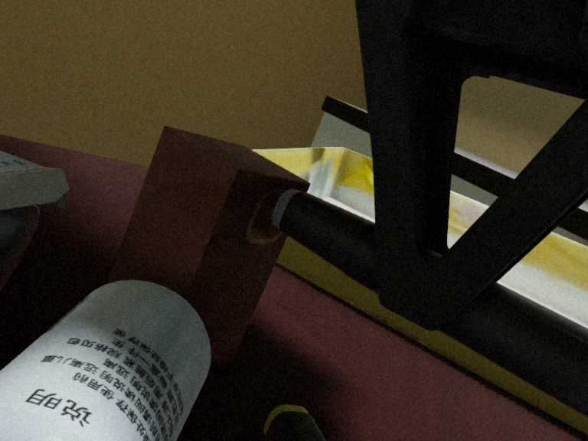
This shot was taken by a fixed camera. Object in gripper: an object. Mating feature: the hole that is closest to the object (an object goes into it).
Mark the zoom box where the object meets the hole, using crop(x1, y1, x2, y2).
crop(240, 120, 400, 280)
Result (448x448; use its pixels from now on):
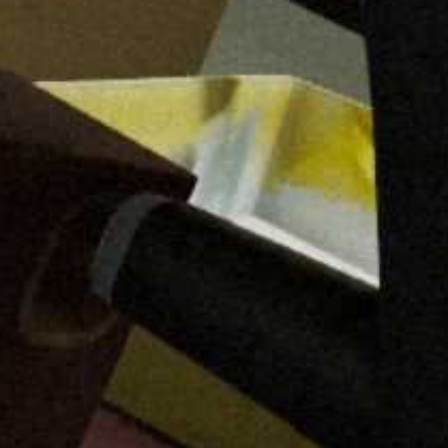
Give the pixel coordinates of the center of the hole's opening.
(89, 271)
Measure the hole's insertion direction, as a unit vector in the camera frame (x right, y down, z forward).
[-0.72, -0.45, 0.53]
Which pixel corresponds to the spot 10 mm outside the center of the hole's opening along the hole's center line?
(162, 318)
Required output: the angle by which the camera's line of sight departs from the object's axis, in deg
61
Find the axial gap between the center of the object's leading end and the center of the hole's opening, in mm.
3.0
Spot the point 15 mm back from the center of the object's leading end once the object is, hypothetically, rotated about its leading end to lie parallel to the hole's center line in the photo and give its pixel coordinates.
(243, 314)
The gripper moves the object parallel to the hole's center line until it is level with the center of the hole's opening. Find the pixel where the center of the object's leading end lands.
(105, 229)
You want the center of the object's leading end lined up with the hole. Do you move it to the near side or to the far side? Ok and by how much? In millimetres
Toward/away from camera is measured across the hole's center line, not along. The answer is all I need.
1.6 mm to the far side
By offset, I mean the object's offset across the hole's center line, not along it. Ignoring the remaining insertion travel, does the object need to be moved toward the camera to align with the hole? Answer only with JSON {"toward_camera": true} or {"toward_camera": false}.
{"toward_camera": false}
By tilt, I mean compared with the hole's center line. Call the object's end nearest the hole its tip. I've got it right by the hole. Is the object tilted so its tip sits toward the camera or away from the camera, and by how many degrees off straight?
Tip toward the camera, 5°
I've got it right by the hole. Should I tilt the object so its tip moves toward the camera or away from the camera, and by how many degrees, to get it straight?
Tip away from the camera, 5°
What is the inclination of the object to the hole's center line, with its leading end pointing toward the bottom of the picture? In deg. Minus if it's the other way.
3
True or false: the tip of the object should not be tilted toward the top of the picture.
False
